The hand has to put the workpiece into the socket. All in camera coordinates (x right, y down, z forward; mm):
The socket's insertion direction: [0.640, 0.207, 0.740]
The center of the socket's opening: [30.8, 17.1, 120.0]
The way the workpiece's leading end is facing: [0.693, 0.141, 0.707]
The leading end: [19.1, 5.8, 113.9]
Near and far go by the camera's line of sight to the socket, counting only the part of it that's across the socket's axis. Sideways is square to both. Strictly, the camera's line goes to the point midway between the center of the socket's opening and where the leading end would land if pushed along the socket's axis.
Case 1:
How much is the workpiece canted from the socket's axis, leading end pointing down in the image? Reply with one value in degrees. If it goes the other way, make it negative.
-4

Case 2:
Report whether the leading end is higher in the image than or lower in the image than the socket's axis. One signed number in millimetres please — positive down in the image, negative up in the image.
-7.4

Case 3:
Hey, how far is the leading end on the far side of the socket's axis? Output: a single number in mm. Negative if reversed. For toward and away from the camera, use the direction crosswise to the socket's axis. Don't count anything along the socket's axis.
6.3

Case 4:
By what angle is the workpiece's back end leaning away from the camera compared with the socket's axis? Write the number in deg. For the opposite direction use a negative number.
3
